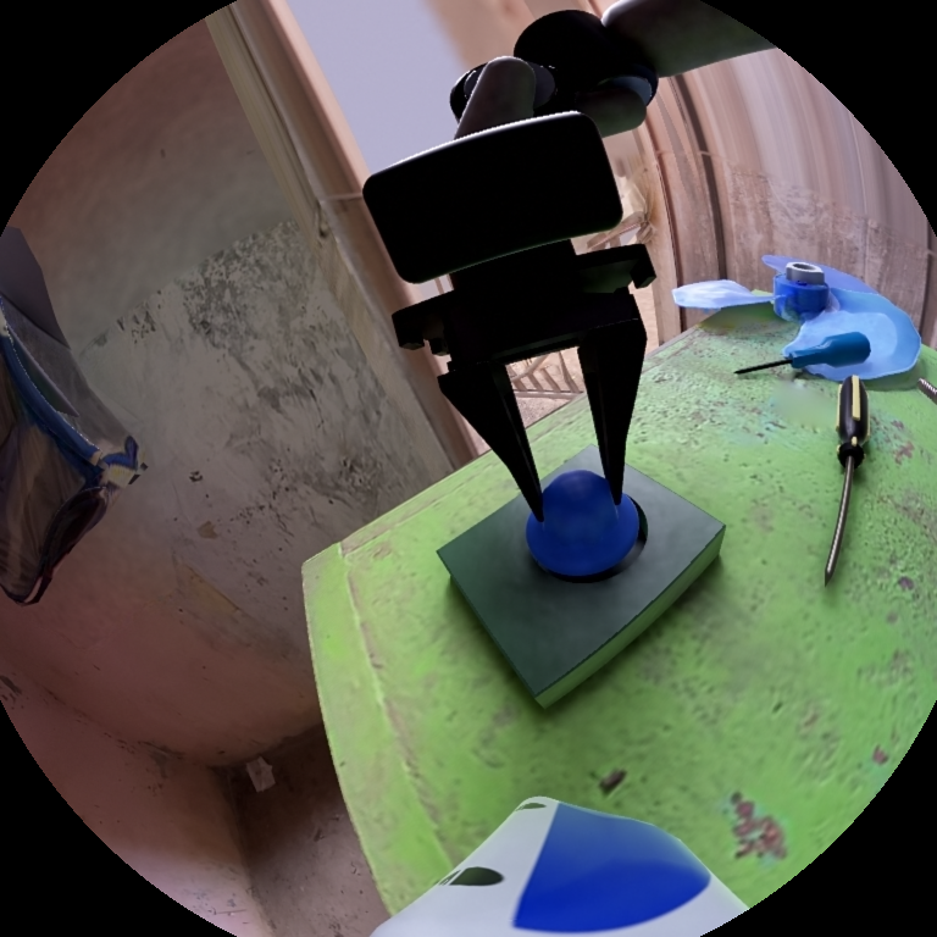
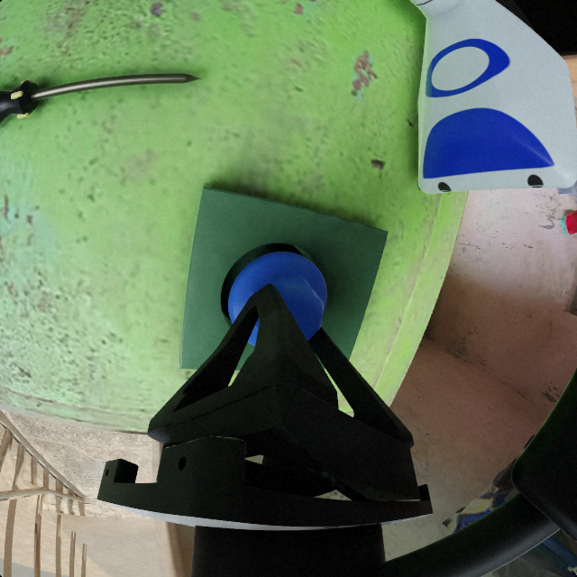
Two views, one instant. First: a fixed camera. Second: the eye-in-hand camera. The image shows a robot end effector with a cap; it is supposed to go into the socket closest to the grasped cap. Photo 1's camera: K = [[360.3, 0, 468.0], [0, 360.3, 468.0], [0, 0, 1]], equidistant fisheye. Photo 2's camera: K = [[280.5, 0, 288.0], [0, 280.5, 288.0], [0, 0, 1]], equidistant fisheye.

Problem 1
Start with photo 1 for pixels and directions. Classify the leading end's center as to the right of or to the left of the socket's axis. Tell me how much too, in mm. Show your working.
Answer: Leading end at (582, 526), socket at (587, 530)
Gap along the axis ≈ 3.3 mm
Pushed straight in, it lands at (582, 530)
Its miss has a component of 5.0 px to the left
Scale that way ≈ 2.0 px/mm
Offset = 5.0 / 2.0 = 2.5 mm
Answer: Left, 2.5 mm
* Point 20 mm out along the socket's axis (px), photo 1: (582, 503)
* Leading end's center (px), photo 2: (278, 301)
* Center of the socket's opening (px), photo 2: (274, 296)
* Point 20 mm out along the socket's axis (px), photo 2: (287, 310)
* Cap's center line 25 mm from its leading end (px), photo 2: (295, 320)
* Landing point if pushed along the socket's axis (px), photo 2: (276, 299)
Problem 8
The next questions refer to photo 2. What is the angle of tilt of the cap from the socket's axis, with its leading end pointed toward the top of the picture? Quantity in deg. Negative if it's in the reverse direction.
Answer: -1
